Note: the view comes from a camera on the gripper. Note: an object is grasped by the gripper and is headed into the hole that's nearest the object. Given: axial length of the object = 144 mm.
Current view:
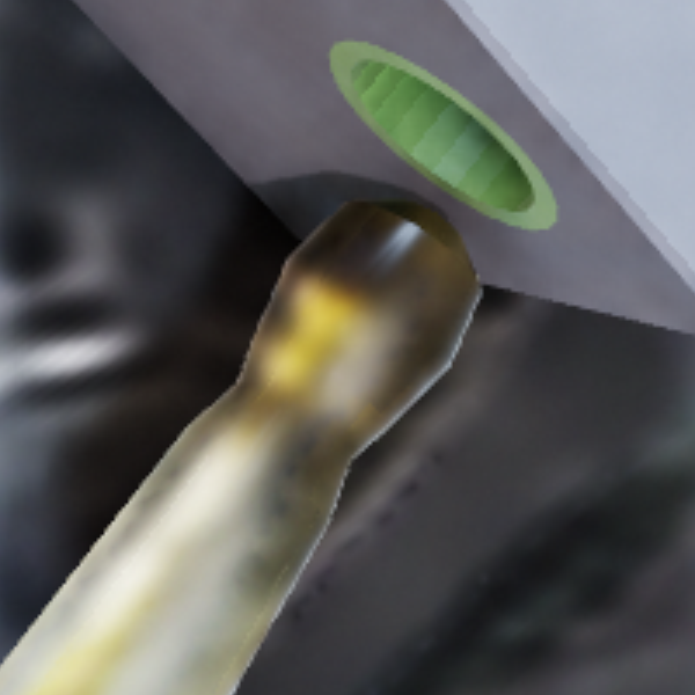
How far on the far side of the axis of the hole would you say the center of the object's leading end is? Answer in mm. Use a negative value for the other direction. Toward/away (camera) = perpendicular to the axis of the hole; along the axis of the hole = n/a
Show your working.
Leading end at (431, 222), hole at (441, 137)
Gap along the axis ≈ 1.2 mm
Pushed straight in, it lands at (444, 206)
Its miss has a component of 53.4 px further from the camera
Scale that way ≈ 5.51 px/mm
Offset = 53.4 / 5.51 = 9.7 mm
Final answer: 9.7
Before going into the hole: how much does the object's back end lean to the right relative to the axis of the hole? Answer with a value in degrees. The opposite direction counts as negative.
3
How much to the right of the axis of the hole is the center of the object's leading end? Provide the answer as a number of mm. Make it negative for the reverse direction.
2.5
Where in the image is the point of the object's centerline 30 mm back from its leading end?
(133, 653)
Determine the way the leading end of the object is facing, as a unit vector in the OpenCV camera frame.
[0.57, -0.82, 0.10]
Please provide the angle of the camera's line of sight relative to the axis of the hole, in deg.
72°
